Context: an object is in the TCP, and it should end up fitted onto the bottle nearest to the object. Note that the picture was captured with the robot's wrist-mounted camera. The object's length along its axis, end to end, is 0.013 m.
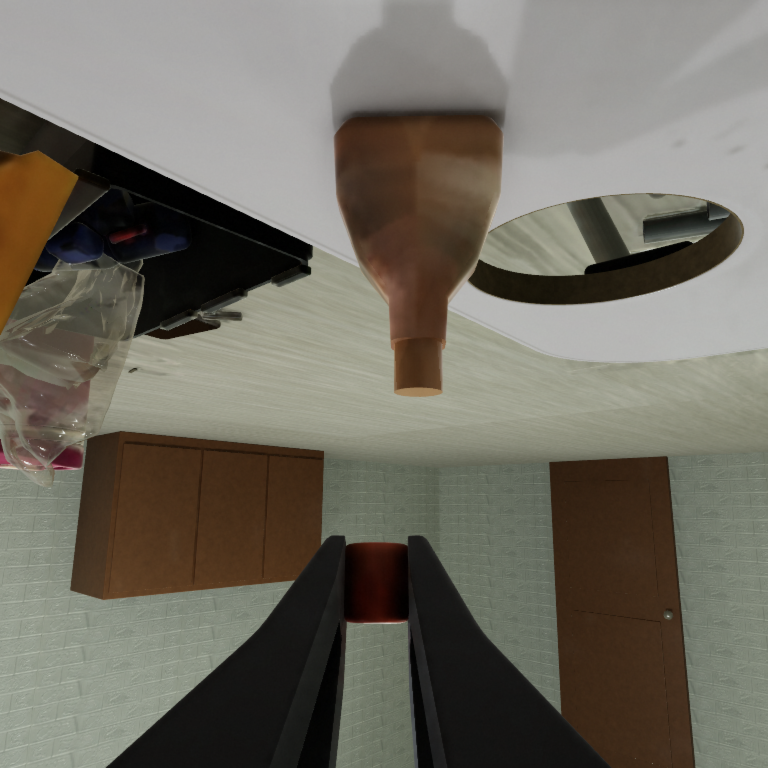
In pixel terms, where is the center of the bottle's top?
(418, 392)

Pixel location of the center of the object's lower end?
(376, 544)

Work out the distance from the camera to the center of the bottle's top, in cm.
11.2 cm

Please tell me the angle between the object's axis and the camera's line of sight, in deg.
84.8 degrees

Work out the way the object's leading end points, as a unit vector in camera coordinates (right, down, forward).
[0.00, -0.94, 0.35]

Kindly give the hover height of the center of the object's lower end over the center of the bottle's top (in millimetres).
28.3 mm

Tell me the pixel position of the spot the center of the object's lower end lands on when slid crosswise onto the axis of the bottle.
(418, 546)

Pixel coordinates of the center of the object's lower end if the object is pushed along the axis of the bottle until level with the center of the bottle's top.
(378, 394)

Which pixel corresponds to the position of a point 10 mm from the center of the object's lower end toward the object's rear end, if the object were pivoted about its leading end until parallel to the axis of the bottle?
(376, 601)

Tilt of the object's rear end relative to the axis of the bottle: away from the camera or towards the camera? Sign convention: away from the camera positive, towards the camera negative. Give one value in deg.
-8.7

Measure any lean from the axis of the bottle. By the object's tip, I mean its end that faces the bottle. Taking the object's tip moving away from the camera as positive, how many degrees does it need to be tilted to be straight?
-8.7°

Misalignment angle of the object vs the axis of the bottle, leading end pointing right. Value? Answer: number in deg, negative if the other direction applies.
-0.6

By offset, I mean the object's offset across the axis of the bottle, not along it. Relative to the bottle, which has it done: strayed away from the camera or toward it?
away
